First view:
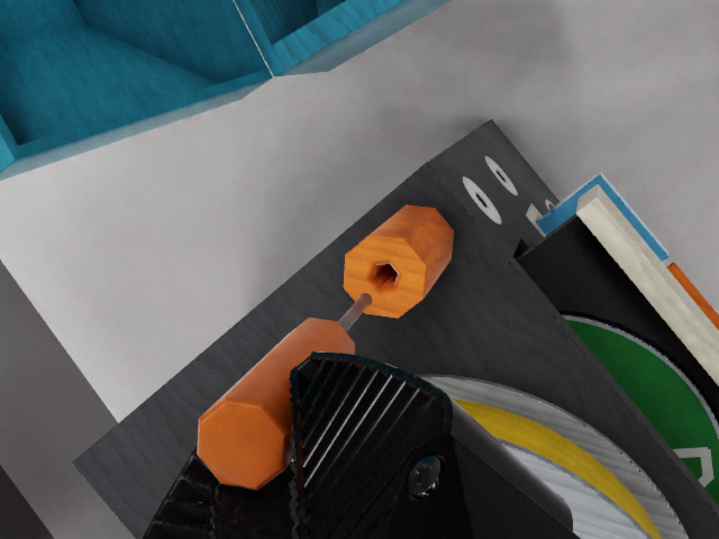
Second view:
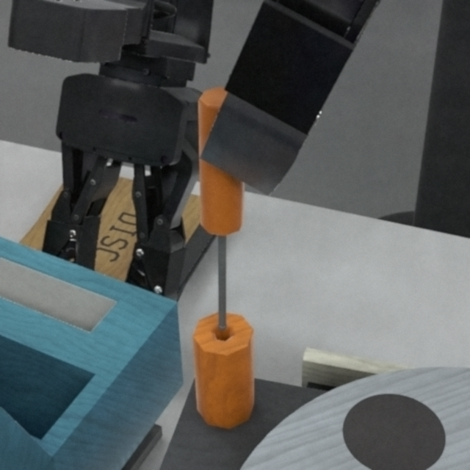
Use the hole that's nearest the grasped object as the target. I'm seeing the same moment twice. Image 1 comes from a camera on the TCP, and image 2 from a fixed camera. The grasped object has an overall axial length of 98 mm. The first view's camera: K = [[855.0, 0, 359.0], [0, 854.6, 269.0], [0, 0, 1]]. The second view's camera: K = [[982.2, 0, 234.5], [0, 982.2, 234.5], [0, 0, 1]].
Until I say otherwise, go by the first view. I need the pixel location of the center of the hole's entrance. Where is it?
[383, 276]
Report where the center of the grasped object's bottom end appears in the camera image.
[366, 298]
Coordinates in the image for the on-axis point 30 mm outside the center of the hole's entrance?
[352, 309]
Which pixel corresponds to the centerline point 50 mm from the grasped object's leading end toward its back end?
[319, 353]
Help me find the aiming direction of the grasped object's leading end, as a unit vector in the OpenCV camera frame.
[0.20, -0.19, 0.96]
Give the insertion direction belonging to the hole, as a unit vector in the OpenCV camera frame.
[0.27, -0.25, 0.93]
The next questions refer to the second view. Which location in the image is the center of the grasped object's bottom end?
[222, 329]
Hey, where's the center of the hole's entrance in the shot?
[223, 332]
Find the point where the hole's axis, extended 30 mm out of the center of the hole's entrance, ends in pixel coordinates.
[220, 275]
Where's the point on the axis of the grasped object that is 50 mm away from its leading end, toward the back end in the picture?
[222, 220]
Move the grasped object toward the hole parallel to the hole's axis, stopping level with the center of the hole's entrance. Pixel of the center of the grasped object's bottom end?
[222, 342]
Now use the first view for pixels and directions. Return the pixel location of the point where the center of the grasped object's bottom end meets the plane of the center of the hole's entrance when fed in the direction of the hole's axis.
[373, 291]
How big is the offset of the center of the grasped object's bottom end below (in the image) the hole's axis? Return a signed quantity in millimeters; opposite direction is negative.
4.2
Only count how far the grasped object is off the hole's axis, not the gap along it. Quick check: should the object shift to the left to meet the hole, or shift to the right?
It should shift to the right.
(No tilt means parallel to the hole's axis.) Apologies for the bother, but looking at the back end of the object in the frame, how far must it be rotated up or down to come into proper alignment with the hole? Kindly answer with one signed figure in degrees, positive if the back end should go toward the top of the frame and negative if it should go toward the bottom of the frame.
-3°
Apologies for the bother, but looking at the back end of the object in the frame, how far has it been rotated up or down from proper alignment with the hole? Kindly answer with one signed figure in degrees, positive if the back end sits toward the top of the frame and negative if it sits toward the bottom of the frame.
+3°
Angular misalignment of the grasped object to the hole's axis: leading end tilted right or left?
Left
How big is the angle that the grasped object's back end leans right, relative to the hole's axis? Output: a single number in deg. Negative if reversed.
4
